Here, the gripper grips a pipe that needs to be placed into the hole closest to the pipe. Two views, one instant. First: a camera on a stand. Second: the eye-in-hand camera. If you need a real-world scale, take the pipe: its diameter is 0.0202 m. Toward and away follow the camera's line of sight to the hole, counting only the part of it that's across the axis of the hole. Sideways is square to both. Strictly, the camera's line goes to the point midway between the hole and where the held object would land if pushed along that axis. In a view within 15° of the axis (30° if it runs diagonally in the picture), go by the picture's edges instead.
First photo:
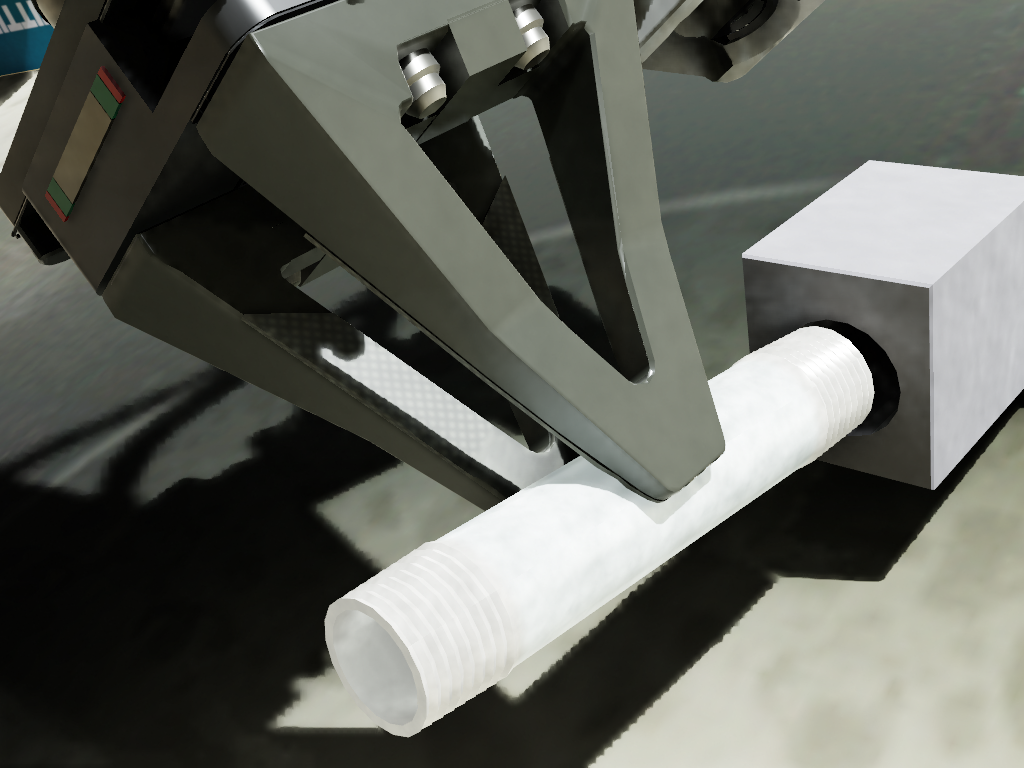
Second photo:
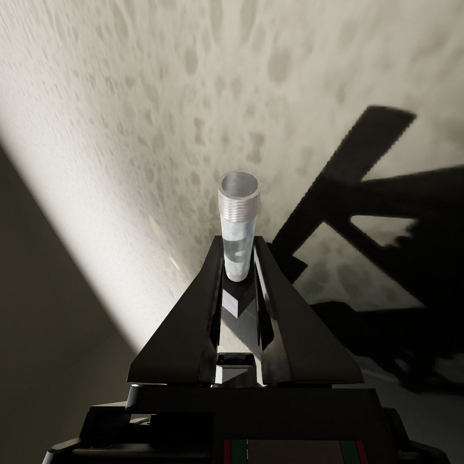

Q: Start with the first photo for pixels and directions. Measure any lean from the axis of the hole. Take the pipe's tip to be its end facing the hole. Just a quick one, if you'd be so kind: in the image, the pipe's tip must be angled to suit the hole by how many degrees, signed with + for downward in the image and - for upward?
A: -6°
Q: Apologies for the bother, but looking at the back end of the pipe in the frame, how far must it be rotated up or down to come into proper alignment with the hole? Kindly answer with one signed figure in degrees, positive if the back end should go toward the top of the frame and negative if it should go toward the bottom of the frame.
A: -6°
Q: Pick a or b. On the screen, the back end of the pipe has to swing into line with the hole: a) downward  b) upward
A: a
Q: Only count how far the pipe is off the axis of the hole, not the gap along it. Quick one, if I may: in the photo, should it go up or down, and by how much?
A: Down, 2 mm
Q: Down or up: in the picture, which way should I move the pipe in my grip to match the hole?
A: down
